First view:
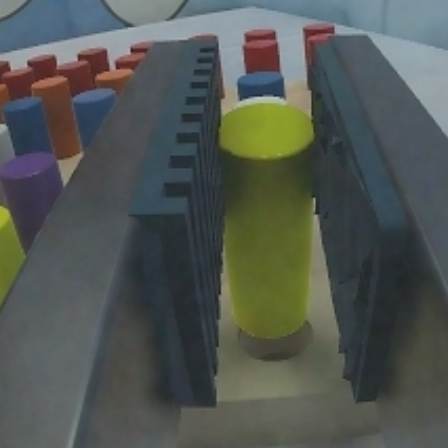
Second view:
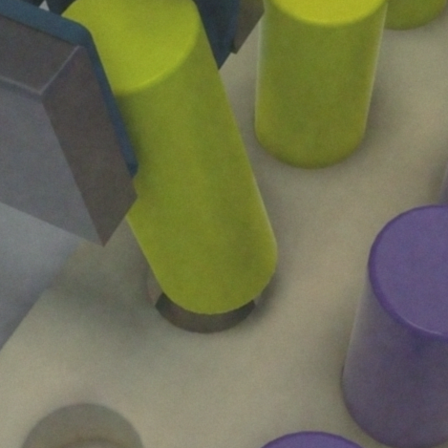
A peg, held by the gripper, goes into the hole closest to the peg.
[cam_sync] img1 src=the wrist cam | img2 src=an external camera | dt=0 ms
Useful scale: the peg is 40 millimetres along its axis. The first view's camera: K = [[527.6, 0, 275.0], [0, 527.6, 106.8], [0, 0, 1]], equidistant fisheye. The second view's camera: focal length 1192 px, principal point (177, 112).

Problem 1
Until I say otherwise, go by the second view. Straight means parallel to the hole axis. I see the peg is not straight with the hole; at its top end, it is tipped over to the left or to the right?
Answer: It is tipped to the left.
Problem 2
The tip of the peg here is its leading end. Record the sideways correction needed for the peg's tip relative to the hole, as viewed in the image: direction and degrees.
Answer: Left, 13°
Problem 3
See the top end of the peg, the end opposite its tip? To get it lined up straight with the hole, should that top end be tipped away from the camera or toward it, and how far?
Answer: Toward the camera, 3 degrees.
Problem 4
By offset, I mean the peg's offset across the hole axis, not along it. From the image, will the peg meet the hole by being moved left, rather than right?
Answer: Yes
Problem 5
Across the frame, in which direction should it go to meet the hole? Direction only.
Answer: left
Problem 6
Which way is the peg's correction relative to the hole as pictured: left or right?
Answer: Left
